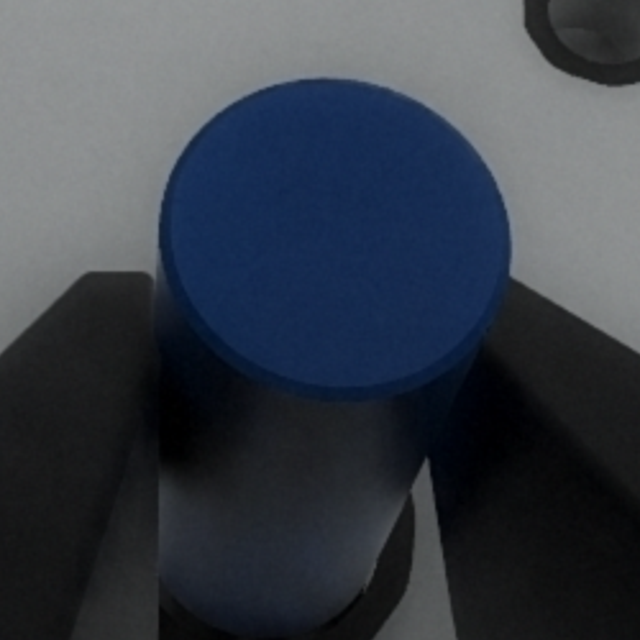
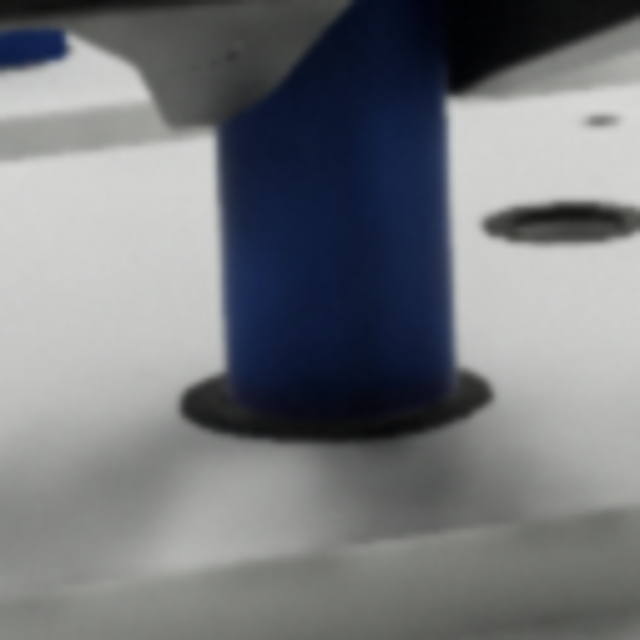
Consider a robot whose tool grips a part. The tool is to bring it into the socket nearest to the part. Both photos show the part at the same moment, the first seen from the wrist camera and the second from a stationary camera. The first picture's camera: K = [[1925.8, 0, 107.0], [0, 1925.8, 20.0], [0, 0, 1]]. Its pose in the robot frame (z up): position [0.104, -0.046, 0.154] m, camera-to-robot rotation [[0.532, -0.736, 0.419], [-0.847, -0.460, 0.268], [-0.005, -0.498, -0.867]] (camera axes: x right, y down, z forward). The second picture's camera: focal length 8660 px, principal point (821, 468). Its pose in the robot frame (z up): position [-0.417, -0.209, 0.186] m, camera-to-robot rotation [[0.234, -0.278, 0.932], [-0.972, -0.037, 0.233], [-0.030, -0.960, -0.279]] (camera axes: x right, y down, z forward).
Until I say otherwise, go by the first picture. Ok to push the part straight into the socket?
Yes. It's lined up and straight, so guide it straight in.
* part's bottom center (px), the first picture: (261, 518)
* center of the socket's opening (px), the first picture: (254, 522)
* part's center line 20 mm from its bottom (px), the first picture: (283, 427)
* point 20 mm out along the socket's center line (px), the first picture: (275, 430)
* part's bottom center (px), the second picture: (342, 394)
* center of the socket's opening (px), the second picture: (337, 398)
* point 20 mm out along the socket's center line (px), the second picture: (324, 120)
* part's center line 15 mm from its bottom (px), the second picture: (333, 186)
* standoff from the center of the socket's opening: 0.2 mm
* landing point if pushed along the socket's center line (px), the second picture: (342, 397)
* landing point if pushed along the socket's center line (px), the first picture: (261, 519)
